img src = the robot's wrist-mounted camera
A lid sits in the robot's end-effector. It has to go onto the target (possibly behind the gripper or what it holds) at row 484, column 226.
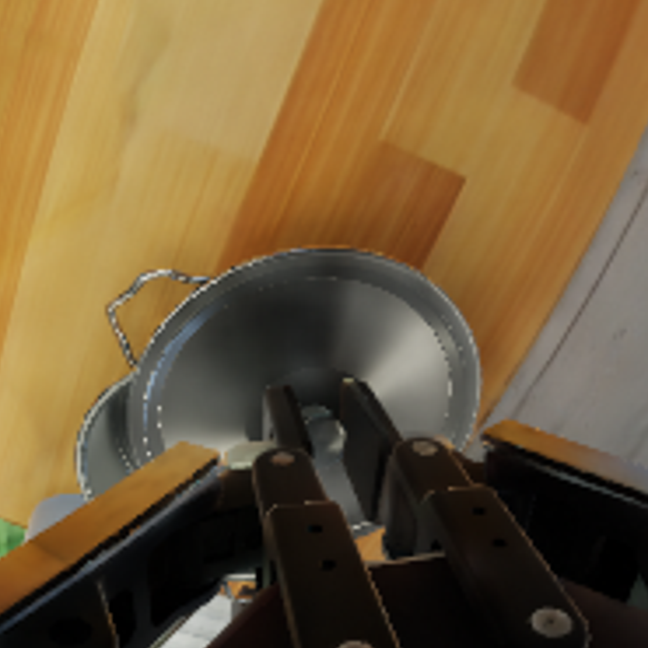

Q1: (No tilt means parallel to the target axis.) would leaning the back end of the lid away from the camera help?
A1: yes

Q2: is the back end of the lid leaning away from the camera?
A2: no

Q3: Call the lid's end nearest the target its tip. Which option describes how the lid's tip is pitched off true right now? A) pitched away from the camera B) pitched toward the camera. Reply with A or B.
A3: A

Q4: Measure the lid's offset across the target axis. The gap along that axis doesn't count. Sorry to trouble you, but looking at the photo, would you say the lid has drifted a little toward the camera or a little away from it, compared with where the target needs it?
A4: toward

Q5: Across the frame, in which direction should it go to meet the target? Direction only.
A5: left

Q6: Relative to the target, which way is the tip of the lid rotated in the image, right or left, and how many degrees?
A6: Left, 8 degrees
